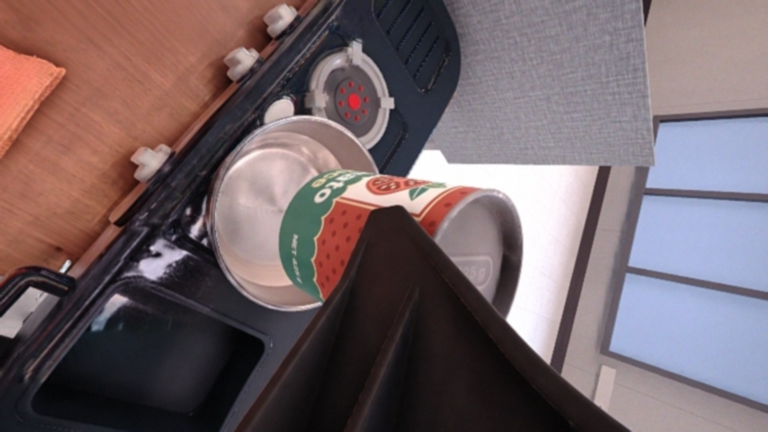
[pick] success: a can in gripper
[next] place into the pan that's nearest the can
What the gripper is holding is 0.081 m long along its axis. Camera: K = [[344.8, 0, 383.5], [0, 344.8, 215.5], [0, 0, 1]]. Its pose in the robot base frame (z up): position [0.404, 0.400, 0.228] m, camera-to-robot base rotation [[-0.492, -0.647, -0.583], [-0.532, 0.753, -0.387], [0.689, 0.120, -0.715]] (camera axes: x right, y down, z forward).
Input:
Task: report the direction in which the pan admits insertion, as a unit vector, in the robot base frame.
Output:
[0.00, 0.00, -1.00]
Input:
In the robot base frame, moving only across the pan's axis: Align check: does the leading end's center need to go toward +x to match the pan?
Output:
no
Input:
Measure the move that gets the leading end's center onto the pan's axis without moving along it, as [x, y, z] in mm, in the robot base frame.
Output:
[-5.3, -10.7, 0.0]
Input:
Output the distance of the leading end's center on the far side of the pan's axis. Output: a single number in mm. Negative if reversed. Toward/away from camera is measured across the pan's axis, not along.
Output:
-9.8
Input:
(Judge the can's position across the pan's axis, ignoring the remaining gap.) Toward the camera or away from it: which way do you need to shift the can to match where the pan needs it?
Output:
Away
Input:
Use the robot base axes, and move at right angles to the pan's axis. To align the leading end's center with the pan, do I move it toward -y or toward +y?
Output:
-y
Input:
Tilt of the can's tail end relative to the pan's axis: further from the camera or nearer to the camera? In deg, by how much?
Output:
1° further
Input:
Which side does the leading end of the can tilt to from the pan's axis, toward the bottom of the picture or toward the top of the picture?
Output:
up
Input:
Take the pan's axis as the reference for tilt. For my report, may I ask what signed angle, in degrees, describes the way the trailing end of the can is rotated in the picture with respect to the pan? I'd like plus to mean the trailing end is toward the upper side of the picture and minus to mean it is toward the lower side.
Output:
-3°
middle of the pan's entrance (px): [314, 215]
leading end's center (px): [337, 233]
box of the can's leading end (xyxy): [277, 169, 384, 295]
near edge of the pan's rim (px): [219, 191]
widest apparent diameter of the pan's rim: 188 px
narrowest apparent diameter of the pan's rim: 163 px
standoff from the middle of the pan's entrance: 39.7 mm
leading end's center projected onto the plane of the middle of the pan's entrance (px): [297, 223]
